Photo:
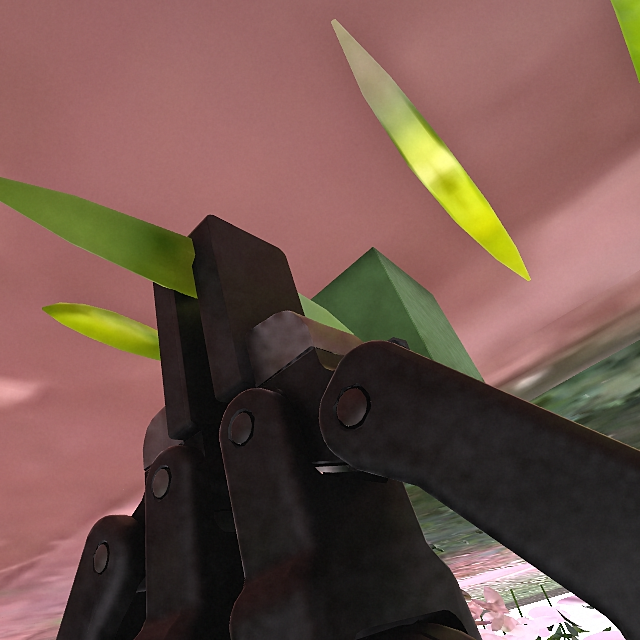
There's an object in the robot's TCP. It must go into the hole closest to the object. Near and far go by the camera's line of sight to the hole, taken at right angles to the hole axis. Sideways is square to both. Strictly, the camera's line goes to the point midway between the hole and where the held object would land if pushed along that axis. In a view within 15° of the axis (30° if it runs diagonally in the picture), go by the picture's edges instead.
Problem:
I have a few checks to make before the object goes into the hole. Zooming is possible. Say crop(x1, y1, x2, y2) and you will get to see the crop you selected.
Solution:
crop(250, 250, 440, 440)
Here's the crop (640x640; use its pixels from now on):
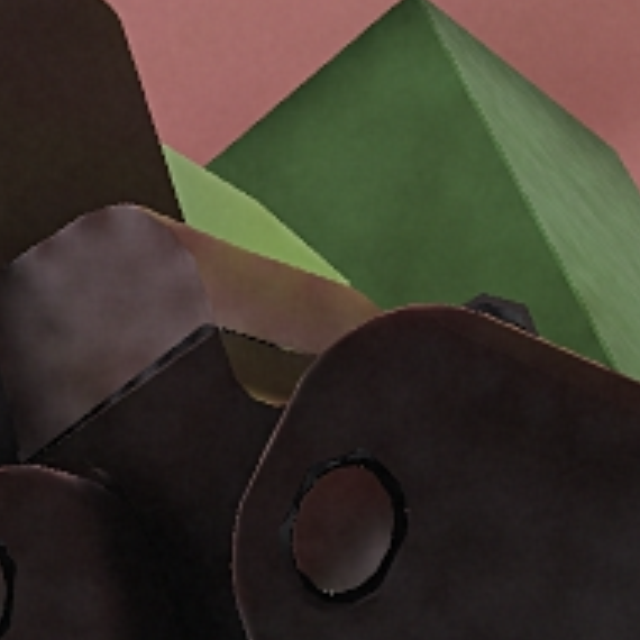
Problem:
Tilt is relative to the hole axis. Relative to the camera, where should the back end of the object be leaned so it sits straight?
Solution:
Away from the camera
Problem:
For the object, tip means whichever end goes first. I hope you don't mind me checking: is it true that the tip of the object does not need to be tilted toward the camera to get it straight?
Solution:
No
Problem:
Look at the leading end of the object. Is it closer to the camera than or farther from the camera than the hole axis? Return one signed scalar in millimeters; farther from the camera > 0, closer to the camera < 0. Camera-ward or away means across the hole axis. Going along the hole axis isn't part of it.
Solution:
2
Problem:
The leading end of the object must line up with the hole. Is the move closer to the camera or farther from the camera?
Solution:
Closer
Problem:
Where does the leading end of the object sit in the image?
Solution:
(347, 288)
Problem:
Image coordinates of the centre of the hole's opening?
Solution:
(478, 360)
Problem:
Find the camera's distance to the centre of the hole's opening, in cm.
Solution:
15.1 cm
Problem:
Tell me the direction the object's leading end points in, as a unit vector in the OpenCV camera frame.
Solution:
[0.62, 0.26, 0.74]
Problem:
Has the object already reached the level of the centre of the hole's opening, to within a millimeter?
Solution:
No
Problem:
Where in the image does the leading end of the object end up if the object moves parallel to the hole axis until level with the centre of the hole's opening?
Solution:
(465, 353)
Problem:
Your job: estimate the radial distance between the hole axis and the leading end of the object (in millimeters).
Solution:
2
